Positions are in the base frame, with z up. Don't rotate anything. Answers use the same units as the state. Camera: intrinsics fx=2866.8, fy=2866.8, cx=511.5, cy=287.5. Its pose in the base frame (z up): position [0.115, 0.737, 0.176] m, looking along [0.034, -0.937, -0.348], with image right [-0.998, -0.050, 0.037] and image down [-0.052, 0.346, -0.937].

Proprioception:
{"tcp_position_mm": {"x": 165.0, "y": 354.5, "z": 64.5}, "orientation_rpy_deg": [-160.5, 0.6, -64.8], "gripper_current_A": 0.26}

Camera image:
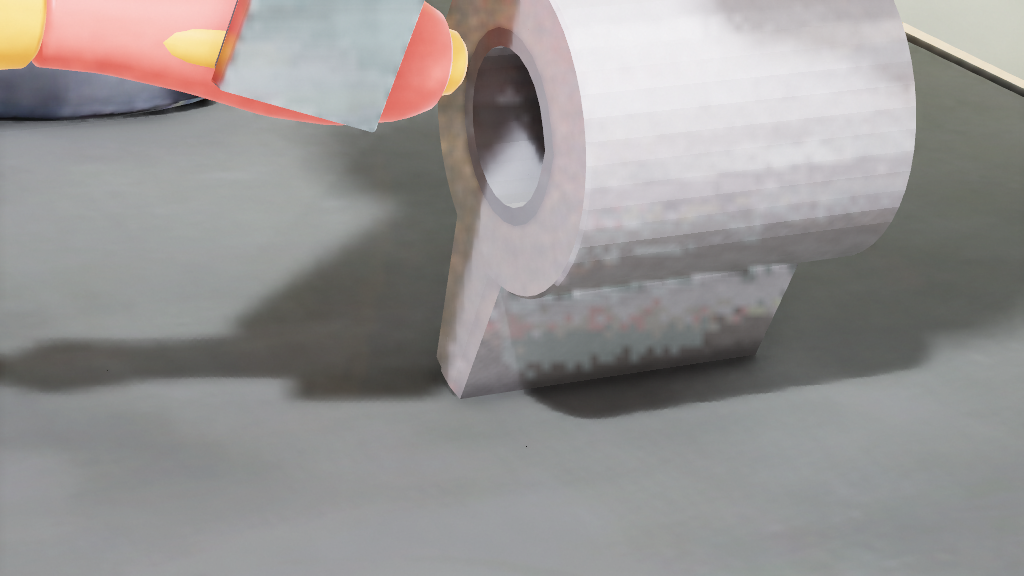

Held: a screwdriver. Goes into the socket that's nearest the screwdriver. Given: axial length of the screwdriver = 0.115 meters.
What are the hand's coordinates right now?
{"x": 165.0, "y": 354.5, "z": 64.5}
